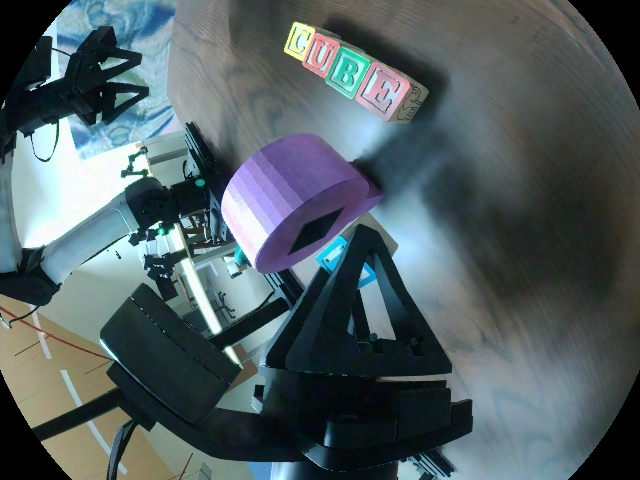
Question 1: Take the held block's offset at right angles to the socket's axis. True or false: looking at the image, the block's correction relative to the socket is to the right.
False
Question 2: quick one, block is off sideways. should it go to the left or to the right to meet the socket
to the left
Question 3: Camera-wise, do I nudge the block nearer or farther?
farther
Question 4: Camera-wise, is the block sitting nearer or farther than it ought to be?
nearer
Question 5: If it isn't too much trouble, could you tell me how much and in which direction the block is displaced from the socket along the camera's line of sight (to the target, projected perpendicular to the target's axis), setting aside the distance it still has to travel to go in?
5 mm toward the camera
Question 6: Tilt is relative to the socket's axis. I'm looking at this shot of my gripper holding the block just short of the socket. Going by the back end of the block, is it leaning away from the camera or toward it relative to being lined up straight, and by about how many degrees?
Away from the camera, 12.3°
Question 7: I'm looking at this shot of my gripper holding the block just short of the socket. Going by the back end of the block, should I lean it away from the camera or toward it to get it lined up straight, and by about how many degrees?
Toward the camera, 12.3°
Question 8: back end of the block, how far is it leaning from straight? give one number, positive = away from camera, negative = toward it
+12.3°
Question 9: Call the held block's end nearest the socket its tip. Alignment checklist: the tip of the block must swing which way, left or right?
right
